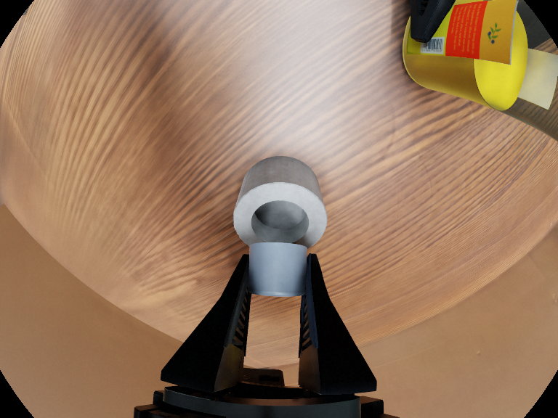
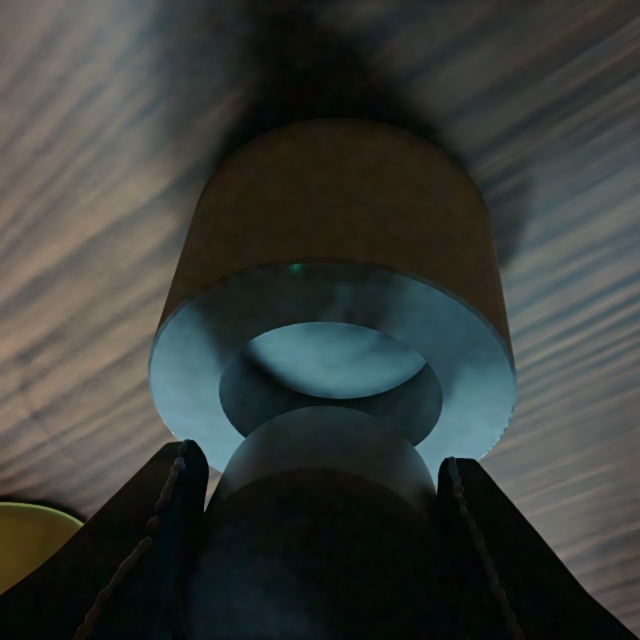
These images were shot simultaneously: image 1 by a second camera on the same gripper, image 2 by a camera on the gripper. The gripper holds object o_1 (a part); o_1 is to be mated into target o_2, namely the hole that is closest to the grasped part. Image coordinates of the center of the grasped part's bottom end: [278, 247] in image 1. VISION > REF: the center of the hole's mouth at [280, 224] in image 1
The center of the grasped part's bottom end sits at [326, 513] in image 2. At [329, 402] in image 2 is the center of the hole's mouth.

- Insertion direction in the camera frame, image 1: [0.02, -0.59, 0.81]
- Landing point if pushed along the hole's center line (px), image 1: [278, 224]
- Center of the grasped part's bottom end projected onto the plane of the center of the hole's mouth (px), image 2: [334, 403]
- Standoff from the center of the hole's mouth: 21 mm
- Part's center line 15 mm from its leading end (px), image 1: [277, 274]
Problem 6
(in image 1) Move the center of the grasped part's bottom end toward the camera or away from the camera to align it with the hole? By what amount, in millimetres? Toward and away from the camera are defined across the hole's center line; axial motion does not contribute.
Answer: 0 mm
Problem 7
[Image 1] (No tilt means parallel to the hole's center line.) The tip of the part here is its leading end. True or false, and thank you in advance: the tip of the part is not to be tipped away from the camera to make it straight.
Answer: False
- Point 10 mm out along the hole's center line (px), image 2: [326, 452]
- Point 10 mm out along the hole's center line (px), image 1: [279, 235]
